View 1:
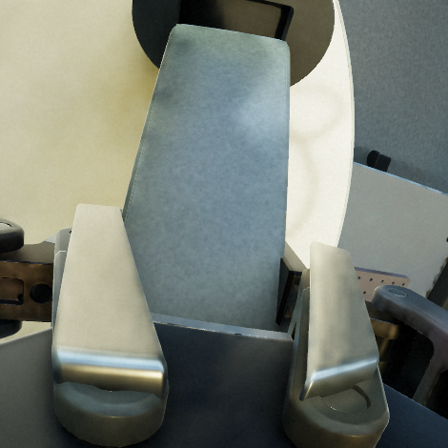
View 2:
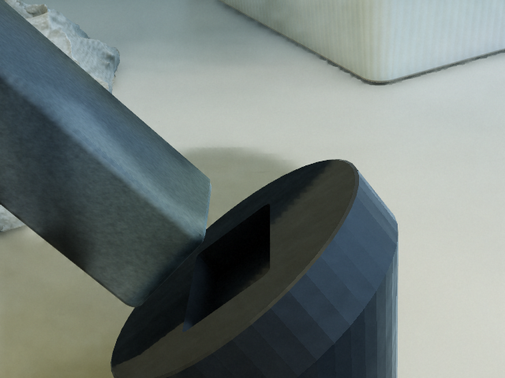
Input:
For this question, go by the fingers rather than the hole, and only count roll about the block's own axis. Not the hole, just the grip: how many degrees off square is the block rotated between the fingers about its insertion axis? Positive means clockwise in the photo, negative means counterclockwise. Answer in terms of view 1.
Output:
-3°
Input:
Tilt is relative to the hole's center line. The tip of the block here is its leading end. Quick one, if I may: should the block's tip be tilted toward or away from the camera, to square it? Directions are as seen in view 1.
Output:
Away
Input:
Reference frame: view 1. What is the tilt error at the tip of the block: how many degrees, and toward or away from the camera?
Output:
8° toward the camera
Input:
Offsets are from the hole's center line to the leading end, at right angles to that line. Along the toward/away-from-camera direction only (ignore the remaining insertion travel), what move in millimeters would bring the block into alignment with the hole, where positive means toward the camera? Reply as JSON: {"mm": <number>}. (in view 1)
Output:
{"mm": 8}
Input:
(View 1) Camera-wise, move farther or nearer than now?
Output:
Nearer
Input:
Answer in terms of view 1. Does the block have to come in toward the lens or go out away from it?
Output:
in
